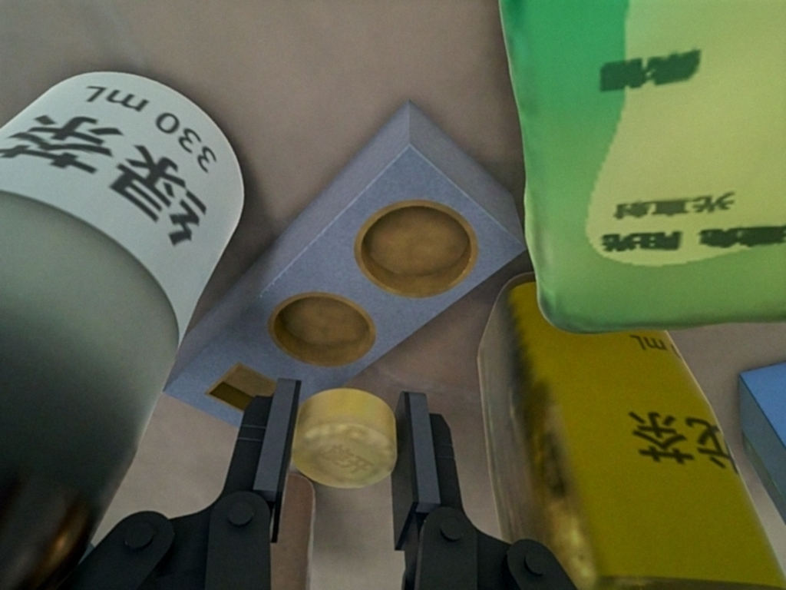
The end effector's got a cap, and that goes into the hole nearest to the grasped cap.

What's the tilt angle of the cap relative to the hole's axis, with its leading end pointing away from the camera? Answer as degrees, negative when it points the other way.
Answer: +4

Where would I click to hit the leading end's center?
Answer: [345, 420]

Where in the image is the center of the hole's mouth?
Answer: [322, 331]

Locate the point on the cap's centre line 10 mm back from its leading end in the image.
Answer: [343, 447]

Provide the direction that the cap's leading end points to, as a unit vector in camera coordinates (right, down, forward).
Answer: [-0.01, -0.60, 0.80]

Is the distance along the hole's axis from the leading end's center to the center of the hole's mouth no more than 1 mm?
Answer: No

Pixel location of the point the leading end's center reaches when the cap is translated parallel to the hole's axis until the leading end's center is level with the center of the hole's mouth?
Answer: [354, 335]

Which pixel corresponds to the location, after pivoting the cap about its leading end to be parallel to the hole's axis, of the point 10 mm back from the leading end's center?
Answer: [342, 449]
